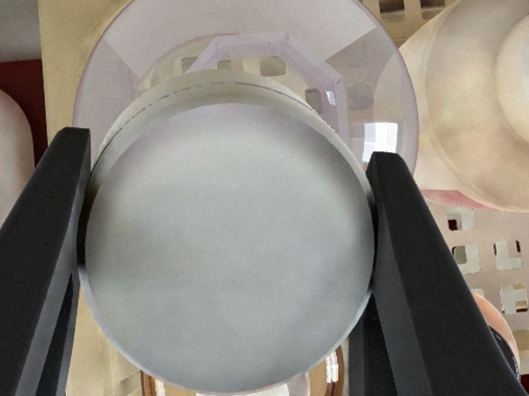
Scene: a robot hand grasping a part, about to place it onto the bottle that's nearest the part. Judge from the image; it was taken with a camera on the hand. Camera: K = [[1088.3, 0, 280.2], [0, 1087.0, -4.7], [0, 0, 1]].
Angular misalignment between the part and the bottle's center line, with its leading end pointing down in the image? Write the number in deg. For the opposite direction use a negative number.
-10

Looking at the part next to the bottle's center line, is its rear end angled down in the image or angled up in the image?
Down

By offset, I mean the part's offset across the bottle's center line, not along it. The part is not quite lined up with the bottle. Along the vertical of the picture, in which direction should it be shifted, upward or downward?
Upward

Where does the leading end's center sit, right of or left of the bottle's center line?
Left

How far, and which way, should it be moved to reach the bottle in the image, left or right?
5.9 mm right

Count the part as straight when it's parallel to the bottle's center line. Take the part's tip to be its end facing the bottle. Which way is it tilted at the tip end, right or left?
left
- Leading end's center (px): x=219, y=198
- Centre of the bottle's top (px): x=260, y=120
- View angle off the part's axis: 11 deg
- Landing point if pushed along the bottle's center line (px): x=218, y=196
